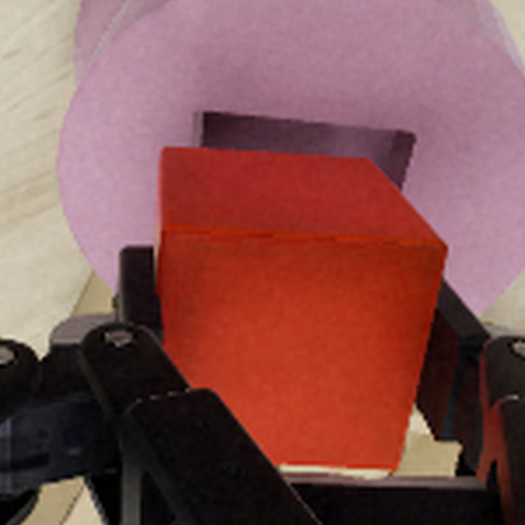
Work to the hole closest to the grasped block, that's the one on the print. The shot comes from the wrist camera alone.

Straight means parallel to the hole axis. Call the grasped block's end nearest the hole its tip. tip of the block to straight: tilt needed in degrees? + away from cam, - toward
-17°

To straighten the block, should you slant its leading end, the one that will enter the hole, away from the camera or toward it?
toward

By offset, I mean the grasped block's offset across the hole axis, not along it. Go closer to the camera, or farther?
Closer.

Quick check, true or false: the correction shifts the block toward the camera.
True

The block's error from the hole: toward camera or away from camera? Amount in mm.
Away from camera, 2 mm.

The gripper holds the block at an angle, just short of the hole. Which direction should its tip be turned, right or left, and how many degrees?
Right, 10 degrees

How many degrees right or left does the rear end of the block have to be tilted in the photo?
10° left.

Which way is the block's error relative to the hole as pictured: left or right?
Left
